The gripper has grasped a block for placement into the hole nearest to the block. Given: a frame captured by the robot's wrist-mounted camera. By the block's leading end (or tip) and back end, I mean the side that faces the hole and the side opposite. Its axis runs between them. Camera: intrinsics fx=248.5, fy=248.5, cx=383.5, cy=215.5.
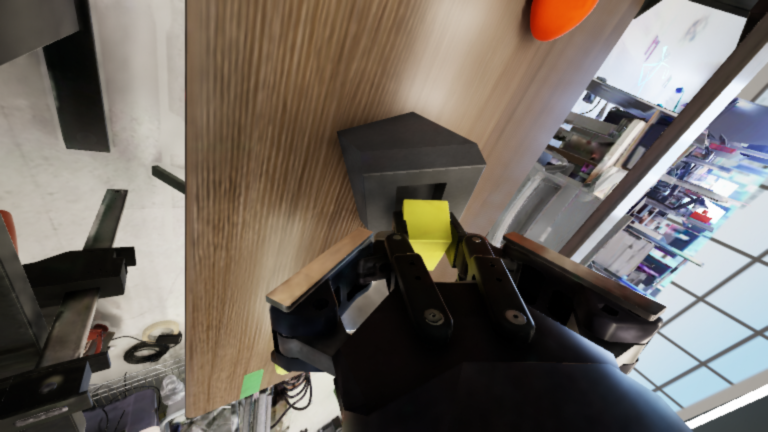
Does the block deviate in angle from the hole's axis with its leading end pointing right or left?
Right

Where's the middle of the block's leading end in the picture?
(419, 221)

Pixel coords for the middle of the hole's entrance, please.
(416, 211)

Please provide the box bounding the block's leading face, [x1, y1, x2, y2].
[397, 198, 448, 237]

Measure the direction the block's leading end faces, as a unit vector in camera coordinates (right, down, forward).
[0.02, -0.87, 0.49]

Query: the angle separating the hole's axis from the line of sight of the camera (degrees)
57 deg

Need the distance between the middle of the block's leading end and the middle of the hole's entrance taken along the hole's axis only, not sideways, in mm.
10.1 mm

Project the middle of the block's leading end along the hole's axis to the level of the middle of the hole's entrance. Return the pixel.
(416, 210)

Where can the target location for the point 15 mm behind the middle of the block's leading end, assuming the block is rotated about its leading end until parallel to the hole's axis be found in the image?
(422, 238)
